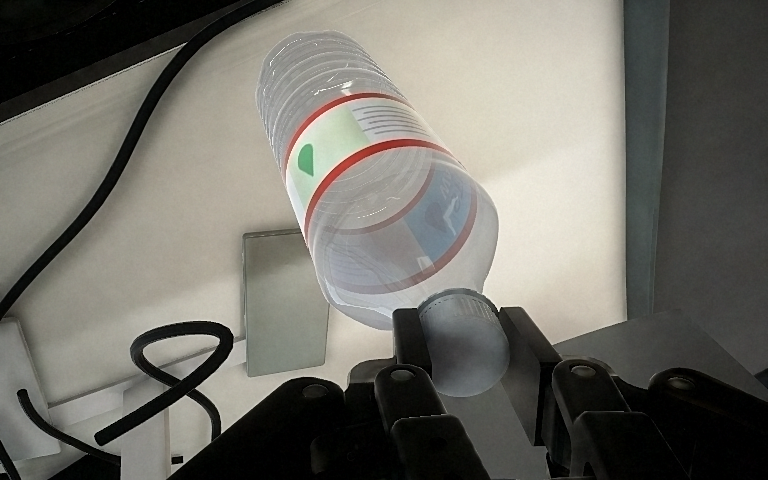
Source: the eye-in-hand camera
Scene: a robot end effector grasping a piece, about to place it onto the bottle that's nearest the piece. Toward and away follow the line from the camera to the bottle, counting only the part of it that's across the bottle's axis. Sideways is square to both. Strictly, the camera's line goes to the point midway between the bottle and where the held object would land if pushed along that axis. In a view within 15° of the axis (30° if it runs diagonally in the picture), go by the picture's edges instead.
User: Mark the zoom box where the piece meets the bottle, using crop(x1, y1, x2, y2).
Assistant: crop(390, 280, 530, 420)
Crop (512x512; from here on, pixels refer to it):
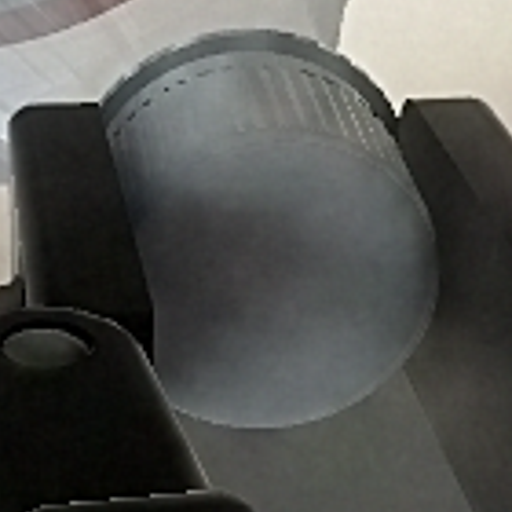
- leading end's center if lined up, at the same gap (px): x=236, y=180
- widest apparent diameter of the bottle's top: 286 px
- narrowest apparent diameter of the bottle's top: 181 px
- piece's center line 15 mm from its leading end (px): x=269, y=280
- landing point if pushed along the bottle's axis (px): x=209, y=131
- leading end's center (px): x=237, y=179
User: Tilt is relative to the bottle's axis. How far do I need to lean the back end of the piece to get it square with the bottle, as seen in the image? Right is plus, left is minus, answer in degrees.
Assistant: 6°
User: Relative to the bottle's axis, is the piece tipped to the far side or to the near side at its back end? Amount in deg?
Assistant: near side, 22°
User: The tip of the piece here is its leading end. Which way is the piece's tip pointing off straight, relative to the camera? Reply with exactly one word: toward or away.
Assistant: away
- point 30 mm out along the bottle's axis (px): x=371, y=416
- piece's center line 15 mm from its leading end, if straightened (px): x=317, y=318
